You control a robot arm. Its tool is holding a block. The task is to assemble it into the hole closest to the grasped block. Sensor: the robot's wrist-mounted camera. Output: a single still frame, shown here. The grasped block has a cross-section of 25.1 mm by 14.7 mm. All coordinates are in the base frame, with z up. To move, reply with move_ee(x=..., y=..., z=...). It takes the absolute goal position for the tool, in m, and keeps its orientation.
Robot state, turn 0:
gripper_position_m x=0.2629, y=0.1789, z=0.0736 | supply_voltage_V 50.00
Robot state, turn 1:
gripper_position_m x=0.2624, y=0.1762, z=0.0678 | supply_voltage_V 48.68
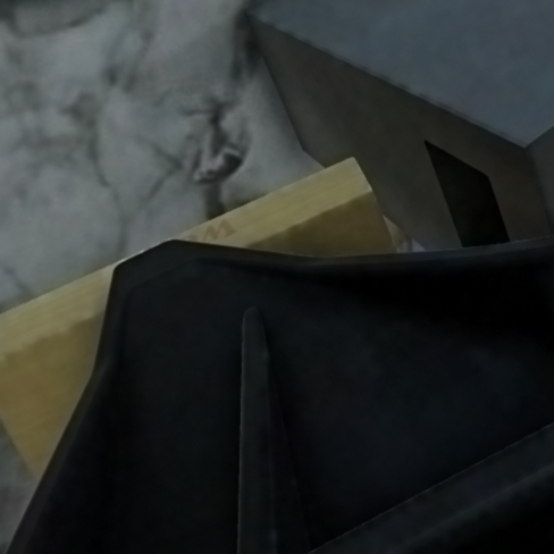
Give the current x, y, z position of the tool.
x=0.2624, y=0.1762, z=0.0678
